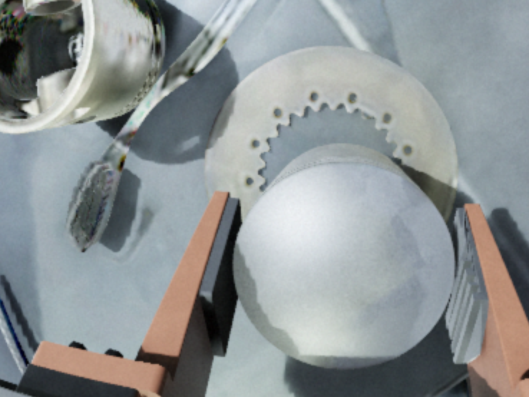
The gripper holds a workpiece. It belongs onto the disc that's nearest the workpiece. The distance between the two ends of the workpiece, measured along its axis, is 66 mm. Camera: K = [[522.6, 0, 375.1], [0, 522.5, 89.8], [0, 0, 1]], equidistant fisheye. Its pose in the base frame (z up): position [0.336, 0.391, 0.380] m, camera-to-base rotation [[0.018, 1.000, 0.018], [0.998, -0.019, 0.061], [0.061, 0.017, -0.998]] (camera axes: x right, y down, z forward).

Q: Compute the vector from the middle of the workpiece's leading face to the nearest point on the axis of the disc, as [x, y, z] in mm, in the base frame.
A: [-15.4, -4.1, 0.0]

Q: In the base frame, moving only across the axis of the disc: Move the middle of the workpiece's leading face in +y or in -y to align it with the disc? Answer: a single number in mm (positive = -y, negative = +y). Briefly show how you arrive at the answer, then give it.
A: Move right ≈ -4.4 mm, along [0.02, 1.00, 0.00]
Move down in the image ≈ -15.3 mm, along [1.00, -0.02, 0.00]
y: -4.4 × 1.0 + -15.3 × -0.02 = -4.1 mm
Answer: 4.1

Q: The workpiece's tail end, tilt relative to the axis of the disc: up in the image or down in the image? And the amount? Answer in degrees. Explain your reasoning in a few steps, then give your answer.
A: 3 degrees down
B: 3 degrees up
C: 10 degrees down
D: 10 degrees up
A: Leading end at [342, 221]
50 mm back along its center line: [343, 260]
If it were straight, that would be at [342, 268]
The difference has a component of 7.8 px up in the image
At about 3.41 px/mm, that's 7.8 / 3.41 = 2.3 mm
Its tail end leans asin(2.3 / 50) = 3° that way, so its leading end points down in the image
Answer: B

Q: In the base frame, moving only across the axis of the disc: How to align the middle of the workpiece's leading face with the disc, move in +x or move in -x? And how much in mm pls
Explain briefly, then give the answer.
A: Move right ≈ -4.4 mm, along [0.02, 1.00, 0.00]
Move down in the image ≈ -15.3 mm, along [1.00, -0.02, 0.00]
x: -4.4 × 0.02 + -15.3 × 1.0 = -15.4 mm
Answer: 15.4 mm -x

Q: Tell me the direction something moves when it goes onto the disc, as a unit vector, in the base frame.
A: [0.00, 0.00, -1.00]

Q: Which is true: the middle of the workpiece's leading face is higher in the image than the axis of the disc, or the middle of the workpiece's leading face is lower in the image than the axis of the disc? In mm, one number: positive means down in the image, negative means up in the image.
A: 15.3

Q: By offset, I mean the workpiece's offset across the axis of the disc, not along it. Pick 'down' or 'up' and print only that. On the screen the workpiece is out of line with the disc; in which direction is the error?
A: down

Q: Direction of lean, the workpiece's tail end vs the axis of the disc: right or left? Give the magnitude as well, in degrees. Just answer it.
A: 0 degrees
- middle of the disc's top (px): [330, 175]
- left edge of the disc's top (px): [203, 174]
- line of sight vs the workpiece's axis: 13 degrees

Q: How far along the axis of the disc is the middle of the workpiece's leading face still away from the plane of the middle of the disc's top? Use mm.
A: Unclear from nearly end-on: probably 5 to 26 mm. A look from the side would settle it.
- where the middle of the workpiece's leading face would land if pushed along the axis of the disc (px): [342, 215]
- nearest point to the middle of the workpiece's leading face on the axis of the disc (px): [329, 180]
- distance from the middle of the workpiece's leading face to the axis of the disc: 15.9 mm
